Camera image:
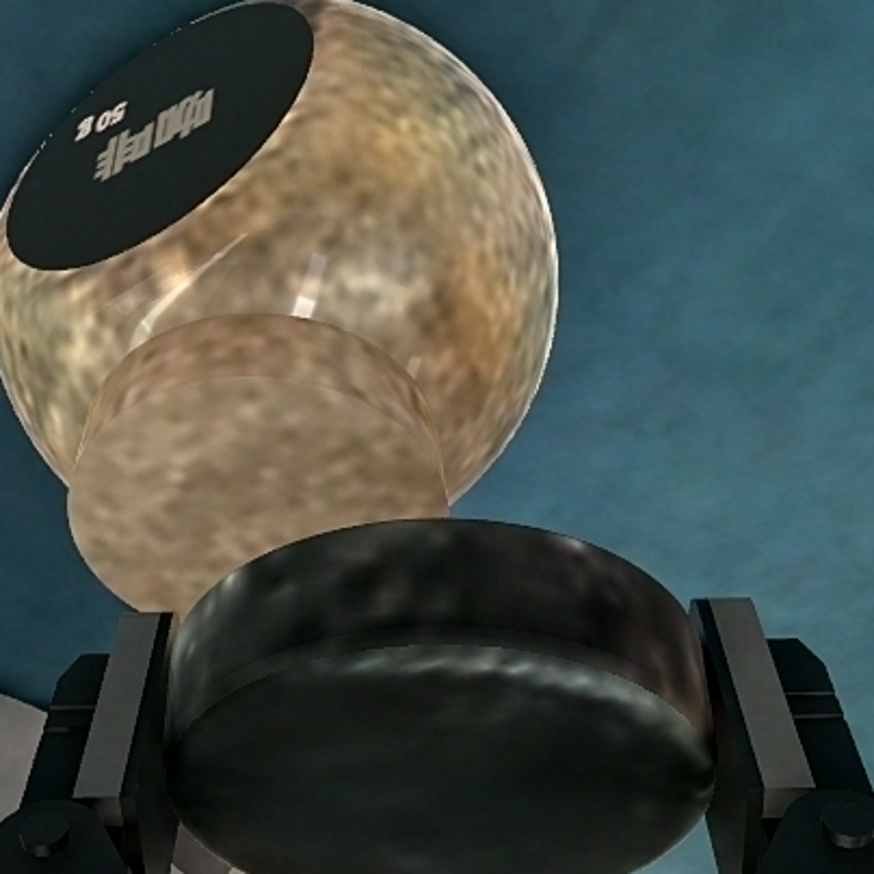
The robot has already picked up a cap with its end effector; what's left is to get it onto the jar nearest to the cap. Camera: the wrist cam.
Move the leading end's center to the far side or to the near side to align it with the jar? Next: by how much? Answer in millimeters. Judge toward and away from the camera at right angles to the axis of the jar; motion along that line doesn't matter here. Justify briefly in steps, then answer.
Leading end at (432, 677), jar at (257, 521)
Gap along the axis ≈ 33.6 mm
Pushed straight on, it lands at (424, 486)
Its miss has a component of 36.7 px to the near side
Scale that way ≈ 5.04 px/mm
Offset = 36.7 / 5.04 = 7.3 mm
Final answer: Far side, 7.3 mm
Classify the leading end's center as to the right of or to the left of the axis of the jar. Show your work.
Leading end at (432, 677), jar at (257, 521)
Gap along the axis ≈ 33.6 mm
Pushed straight on, it lands at (424, 486)
Its miss has a component of 166.1 px right
Scale that way ≈ 7.15 px/mm
Offset = 166.1 / 7.15 = 23.2 mm
Final answer: Right
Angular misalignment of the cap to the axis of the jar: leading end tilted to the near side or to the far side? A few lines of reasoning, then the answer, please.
If it were straight, the cap would be seen about 51° from end-on
It's seen about 58° from end-on
Its back end leans 58 - 51 = 7° to the far side, so its leading end points to the near side
Final answer: Near side
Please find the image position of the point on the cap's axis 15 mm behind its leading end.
(436, 787)
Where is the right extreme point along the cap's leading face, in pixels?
(698, 682)
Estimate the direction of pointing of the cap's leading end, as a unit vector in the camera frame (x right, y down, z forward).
[0.04, -0.76, 0.65]
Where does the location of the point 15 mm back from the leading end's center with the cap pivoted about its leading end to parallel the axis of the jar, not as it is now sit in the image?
(437, 779)
